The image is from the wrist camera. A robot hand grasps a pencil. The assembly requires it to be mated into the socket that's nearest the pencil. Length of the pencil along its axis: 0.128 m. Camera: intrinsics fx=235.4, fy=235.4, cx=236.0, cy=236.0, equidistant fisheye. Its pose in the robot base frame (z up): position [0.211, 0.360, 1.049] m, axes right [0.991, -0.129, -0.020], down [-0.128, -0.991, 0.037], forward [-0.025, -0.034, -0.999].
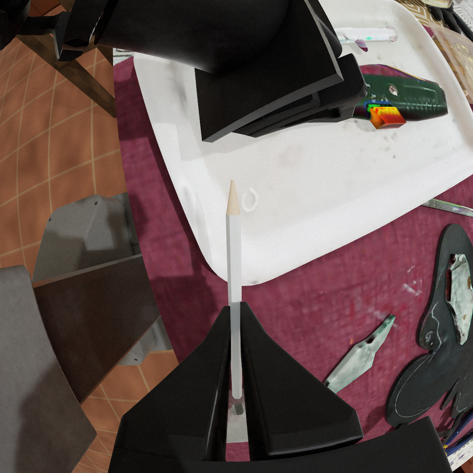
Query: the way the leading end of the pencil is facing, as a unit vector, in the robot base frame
[-0.12, -0.97, -0.23]
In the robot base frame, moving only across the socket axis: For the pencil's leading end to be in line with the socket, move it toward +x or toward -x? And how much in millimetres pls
-x, 0.5 mm
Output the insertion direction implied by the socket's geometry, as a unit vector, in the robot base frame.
[0.00, -0.97, -0.24]
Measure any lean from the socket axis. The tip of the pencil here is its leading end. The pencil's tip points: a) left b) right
a
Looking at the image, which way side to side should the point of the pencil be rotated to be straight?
Right
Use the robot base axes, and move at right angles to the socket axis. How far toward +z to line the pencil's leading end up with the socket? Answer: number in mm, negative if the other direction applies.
+6.7
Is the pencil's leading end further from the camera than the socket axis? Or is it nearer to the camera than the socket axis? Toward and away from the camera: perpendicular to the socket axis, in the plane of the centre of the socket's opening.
further
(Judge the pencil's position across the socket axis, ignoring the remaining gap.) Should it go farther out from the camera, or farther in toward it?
Farther in toward the camera, 6.7 mm.
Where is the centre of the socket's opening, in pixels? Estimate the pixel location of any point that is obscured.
(237, 409)
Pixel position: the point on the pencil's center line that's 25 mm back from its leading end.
(236, 371)
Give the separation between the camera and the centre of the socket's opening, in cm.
16.3 cm
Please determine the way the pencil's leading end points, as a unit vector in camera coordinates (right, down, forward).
[0.02, 0.97, 0.26]
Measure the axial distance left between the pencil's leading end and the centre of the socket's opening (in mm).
6.4 mm
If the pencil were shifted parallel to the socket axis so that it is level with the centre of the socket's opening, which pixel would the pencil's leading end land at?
(238, 400)
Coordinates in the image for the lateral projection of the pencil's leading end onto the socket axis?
(236, 404)
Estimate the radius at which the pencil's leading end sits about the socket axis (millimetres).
6.9 mm
